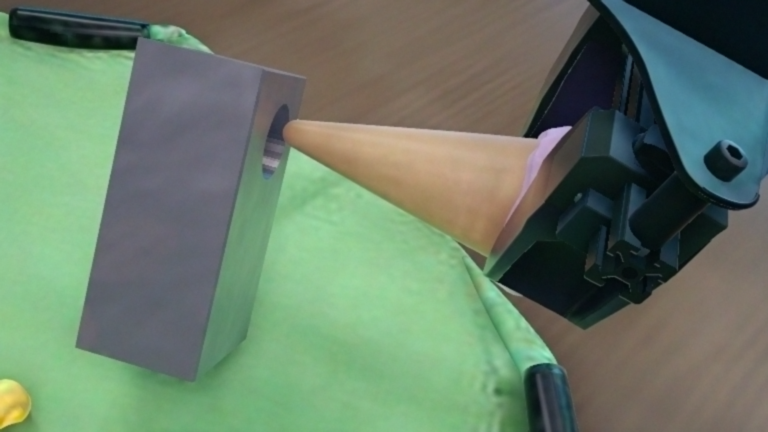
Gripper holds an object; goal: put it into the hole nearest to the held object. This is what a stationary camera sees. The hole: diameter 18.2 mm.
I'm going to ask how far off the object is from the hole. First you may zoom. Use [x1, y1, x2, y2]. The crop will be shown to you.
[210, 0, 600, 390]
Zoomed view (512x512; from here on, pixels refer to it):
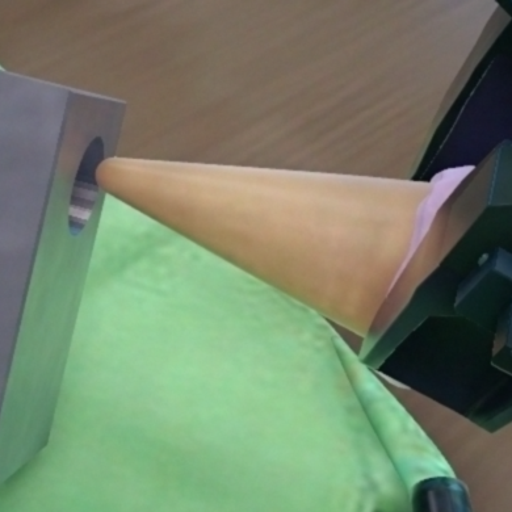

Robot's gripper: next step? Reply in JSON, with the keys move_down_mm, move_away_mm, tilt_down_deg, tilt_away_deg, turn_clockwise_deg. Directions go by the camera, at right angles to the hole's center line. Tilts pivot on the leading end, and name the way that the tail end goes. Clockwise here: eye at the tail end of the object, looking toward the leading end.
{"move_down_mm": 3.2, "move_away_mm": 1.5, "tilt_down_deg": -3, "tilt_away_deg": -2, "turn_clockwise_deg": 0}
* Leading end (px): [96, 170]
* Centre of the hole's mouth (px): [86, 186]
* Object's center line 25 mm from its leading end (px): [231, 212]
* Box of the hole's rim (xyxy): [68, 136, 104, 235]
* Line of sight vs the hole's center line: 76 degrees
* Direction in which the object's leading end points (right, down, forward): [-0.95, -0.30, 0.07]
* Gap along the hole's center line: 1 mm
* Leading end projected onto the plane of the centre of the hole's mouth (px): [89, 168]
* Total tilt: 3 degrees
